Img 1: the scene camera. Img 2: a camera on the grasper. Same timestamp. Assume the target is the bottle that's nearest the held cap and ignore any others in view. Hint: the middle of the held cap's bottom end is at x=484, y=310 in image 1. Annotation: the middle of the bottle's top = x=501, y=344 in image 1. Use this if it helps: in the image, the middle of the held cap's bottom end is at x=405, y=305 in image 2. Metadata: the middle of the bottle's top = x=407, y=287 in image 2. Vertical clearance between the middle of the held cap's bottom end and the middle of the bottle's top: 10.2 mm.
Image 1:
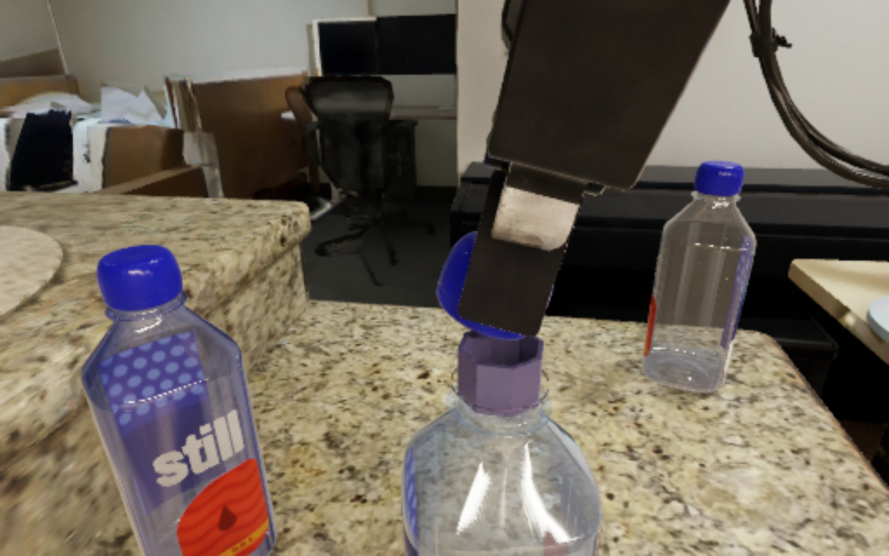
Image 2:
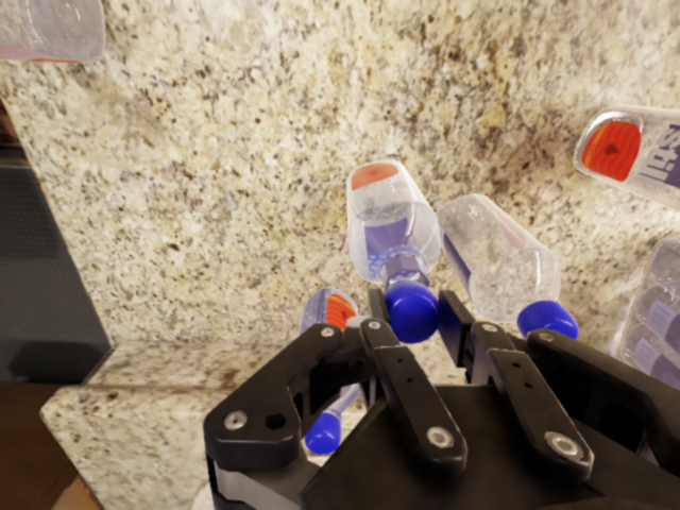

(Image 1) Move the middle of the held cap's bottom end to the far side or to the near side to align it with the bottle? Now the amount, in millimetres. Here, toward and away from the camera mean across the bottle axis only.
Near side, 2 mm

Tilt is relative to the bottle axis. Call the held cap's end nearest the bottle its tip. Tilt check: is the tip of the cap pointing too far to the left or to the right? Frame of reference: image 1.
left
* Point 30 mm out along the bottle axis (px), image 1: x=503, y=251
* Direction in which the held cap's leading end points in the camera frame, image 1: [-0.33, 0.86, 0.40]
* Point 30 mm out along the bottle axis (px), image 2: x=417, y=322
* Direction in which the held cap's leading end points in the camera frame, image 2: [0.03, -0.17, 0.99]
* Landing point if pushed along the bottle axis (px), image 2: x=402, y=294
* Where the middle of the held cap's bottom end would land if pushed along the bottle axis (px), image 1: x=483, y=340

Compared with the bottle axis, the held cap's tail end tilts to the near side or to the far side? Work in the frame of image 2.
Near side

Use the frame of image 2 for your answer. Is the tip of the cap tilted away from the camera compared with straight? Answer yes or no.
yes
